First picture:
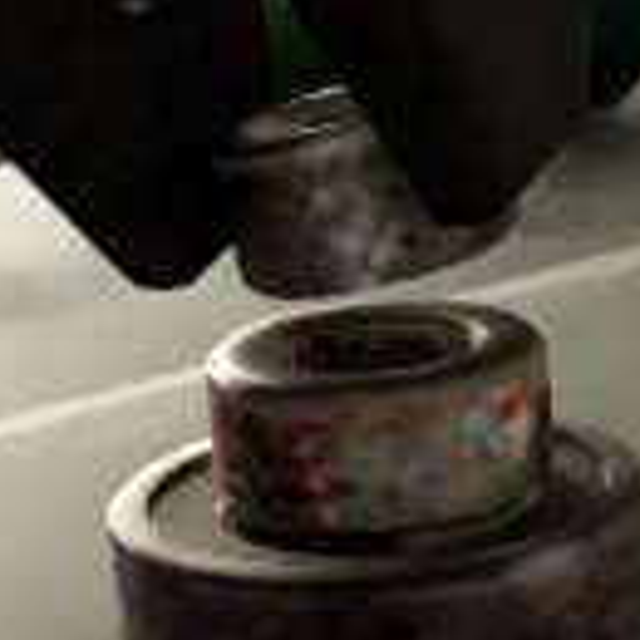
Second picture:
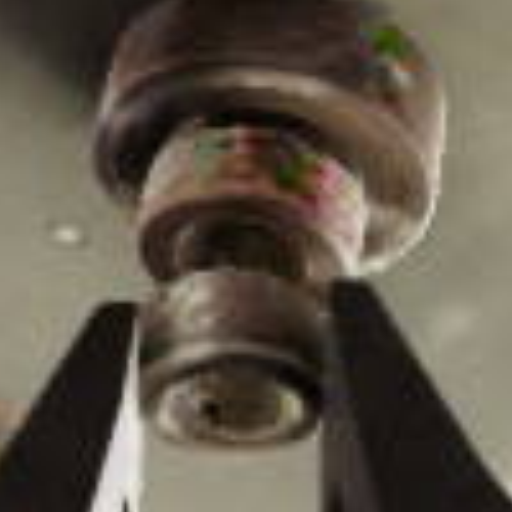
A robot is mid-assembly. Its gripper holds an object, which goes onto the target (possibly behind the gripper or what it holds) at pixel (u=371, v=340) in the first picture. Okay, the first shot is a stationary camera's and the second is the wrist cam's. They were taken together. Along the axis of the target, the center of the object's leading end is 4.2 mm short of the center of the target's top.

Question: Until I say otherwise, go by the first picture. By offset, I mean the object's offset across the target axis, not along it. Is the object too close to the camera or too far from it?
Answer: Too far
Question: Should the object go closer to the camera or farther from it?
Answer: Closer
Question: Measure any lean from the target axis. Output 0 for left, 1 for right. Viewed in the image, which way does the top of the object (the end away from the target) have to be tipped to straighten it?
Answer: 1
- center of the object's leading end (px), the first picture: (383, 259)
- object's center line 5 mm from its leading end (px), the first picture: (361, 173)
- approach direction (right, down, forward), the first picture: [0.13, 0.96, 0.24]
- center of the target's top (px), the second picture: (242, 267)
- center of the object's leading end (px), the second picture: (232, 321)
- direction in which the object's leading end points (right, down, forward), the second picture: [0.00, -0.72, 0.70]
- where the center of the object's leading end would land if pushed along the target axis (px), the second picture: (241, 280)
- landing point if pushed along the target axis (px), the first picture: (389, 331)
